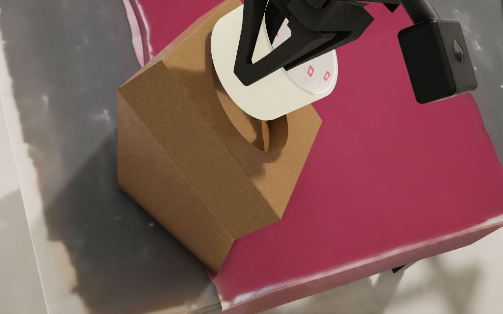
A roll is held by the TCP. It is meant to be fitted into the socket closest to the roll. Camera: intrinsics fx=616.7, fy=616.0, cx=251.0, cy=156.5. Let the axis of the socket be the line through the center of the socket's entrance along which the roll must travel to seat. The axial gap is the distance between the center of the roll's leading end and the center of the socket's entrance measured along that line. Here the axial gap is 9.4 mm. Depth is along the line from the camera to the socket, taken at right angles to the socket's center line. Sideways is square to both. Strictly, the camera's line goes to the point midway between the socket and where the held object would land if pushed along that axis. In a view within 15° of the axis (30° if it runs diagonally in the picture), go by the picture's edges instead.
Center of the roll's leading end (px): (252, 66)
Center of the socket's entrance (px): (252, 98)
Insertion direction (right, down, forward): [-0.77, 0.39, 0.50]
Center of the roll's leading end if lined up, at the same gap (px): (262, 92)
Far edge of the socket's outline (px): (273, 84)
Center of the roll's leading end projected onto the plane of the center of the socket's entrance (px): (242, 72)
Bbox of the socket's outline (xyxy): [211, 45, 288, 153]
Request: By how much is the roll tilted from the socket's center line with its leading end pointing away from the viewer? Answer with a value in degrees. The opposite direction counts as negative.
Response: 9
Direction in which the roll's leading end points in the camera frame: [-0.72, 0.29, 0.62]
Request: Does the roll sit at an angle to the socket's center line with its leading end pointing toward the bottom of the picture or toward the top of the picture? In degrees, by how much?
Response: Up, 3 degrees
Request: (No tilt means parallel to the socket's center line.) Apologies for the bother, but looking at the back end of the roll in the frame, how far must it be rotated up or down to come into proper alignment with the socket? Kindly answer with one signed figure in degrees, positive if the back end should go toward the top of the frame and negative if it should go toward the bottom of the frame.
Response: +3°
